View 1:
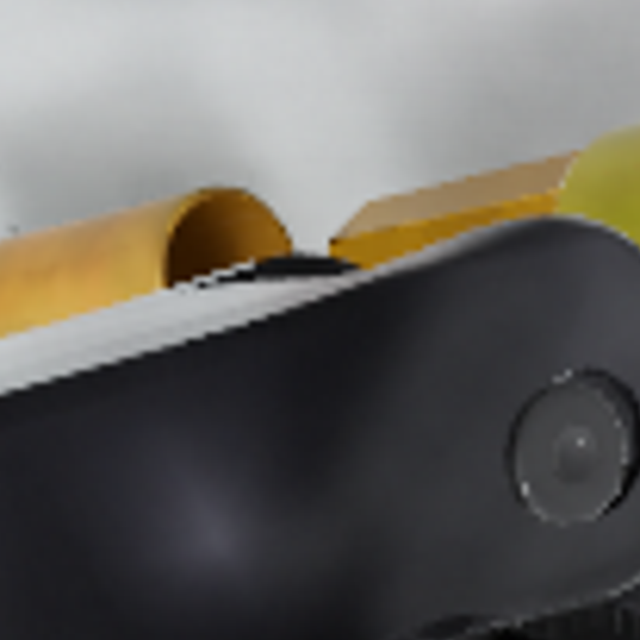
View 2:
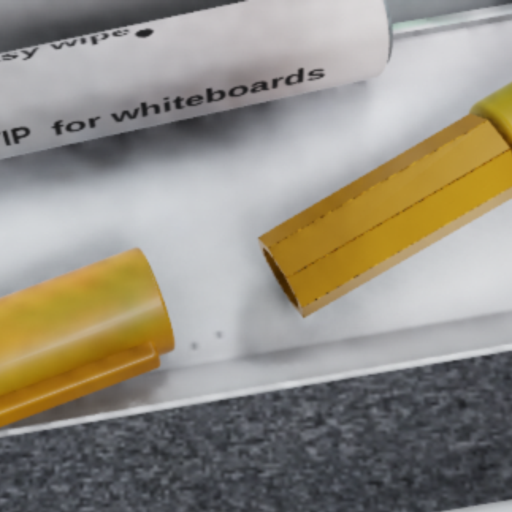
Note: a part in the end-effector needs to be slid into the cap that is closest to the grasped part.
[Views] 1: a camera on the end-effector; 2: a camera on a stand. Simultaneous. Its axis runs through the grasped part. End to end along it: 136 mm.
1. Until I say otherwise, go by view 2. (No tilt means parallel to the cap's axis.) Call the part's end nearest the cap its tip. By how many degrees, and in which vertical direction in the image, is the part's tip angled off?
11° down
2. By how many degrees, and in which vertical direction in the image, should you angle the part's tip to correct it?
11° up
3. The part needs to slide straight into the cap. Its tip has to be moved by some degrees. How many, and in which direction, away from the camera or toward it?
8 degrees, toward the camera.
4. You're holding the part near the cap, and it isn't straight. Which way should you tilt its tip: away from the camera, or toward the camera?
toward
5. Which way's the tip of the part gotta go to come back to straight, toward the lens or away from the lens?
Toward
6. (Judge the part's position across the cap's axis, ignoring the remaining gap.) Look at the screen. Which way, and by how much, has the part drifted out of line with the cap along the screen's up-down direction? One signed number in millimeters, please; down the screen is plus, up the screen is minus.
+3.3 mm
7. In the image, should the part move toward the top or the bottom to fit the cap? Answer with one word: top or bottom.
top
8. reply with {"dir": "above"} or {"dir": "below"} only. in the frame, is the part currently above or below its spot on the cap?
{"dir": "below"}
